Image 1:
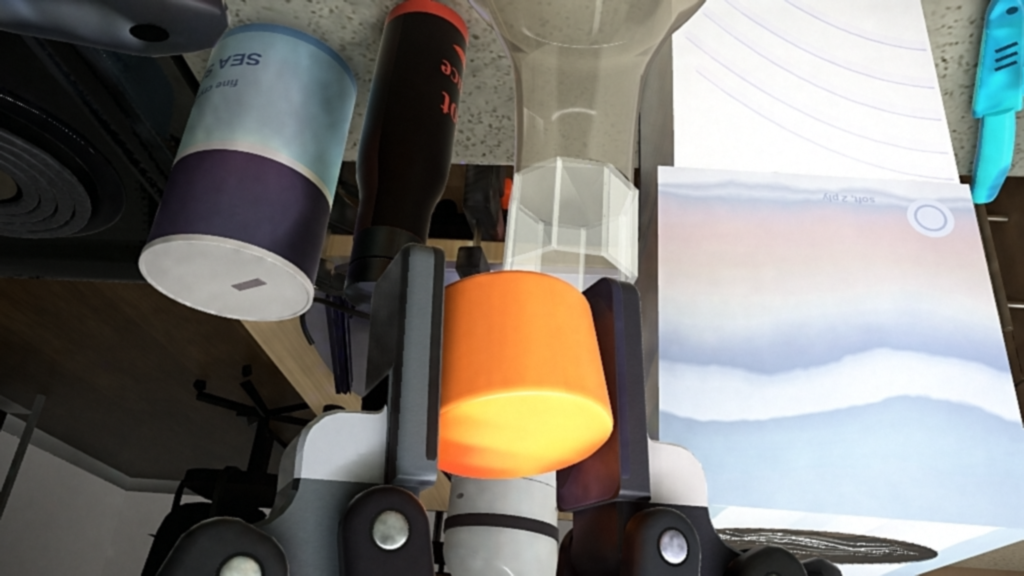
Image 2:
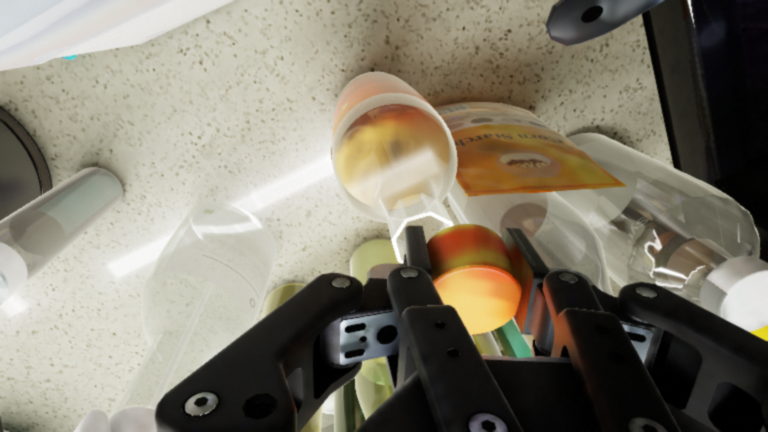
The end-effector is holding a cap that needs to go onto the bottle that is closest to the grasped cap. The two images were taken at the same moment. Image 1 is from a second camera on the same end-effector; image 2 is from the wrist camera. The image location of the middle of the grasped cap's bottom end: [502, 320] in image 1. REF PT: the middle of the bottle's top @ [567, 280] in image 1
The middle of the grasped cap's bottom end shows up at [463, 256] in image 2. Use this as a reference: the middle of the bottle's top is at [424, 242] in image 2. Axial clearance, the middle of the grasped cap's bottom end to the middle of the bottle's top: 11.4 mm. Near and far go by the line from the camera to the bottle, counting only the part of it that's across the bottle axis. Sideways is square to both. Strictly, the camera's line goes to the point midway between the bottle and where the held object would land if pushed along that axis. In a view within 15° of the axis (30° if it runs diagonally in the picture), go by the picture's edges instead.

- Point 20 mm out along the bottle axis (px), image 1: [562, 382]
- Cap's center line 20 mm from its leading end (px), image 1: [513, 426]
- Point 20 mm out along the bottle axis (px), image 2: [435, 269]
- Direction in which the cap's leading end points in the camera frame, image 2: [0.02, -0.58, 0.82]
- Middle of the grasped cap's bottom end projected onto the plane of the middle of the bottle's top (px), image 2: [456, 242]
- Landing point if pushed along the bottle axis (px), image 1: [507, 263]

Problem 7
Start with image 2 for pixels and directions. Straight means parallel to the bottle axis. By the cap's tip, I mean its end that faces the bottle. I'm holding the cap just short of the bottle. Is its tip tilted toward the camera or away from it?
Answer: Toward the camera.

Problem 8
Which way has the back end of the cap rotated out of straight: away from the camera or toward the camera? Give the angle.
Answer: Away from the camera, 8°

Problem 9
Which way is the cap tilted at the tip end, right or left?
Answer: Right

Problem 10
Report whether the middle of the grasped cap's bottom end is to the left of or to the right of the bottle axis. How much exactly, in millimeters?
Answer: Right, 10.8 mm

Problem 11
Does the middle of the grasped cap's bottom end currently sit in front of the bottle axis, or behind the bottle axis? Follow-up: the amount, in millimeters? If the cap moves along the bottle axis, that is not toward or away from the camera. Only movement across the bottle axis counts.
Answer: Behind, 5.4 mm

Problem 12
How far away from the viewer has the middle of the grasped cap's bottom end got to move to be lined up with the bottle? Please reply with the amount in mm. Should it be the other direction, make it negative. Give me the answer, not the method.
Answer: -5.4

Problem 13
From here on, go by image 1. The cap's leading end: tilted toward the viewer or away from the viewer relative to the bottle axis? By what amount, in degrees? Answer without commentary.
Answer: Away, 8°

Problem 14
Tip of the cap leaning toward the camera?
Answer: No

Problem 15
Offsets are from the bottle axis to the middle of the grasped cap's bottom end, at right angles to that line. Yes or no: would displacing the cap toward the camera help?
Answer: No
